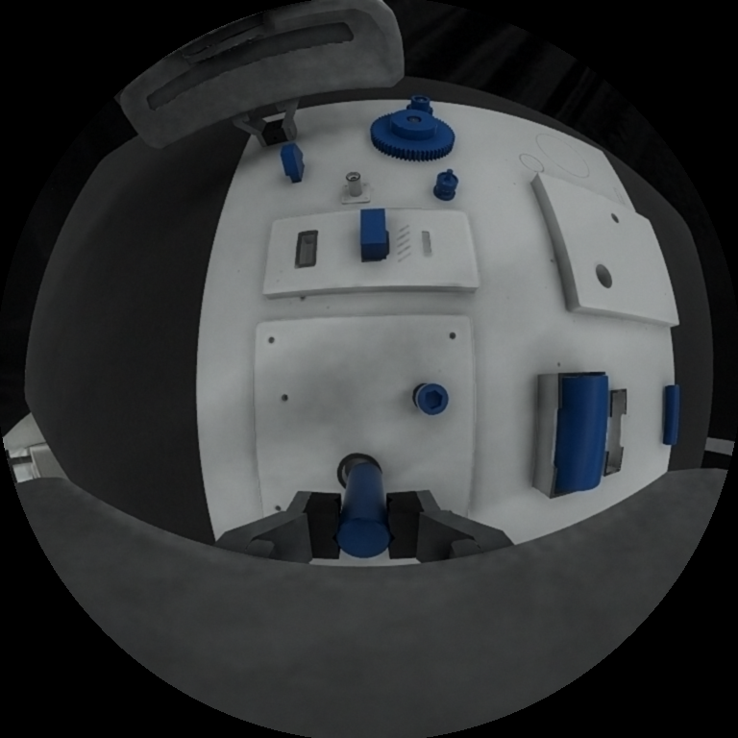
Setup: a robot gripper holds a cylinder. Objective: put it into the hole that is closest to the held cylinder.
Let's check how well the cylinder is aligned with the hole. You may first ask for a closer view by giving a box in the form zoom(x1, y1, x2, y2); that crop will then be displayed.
zoom(280, 440, 410, 570)
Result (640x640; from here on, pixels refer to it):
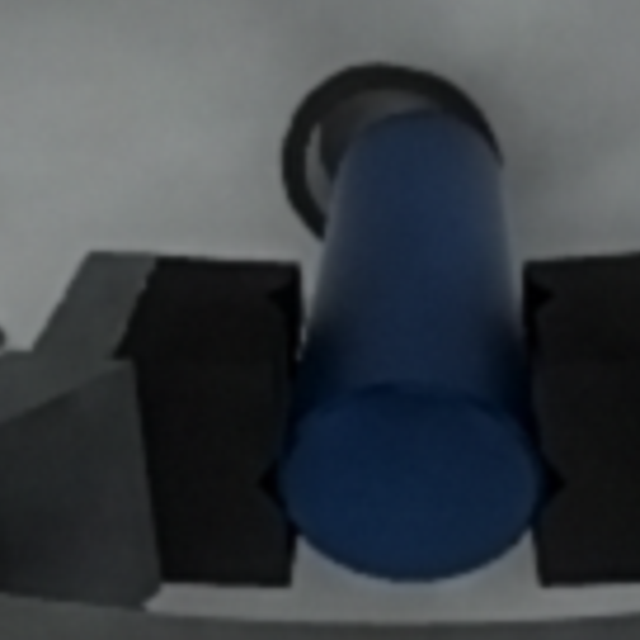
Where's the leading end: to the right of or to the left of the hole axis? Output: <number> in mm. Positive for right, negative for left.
3.1
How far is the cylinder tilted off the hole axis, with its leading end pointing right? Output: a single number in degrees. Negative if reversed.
-4
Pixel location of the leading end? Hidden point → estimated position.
(420, 186)
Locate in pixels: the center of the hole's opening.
(391, 170)
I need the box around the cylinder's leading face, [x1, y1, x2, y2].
[337, 108, 503, 259]
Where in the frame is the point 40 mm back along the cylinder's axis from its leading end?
(413, 402)
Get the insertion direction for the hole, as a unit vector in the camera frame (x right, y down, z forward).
[0.07, 0.07, 1.00]
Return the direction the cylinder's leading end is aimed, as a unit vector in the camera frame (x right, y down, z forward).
[0.00, 0.04, 1.00]
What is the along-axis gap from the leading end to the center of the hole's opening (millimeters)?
3.5 mm
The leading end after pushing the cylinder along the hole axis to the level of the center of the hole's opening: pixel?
(422, 174)
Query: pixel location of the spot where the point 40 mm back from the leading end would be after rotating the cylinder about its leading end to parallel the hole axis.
(372, 386)
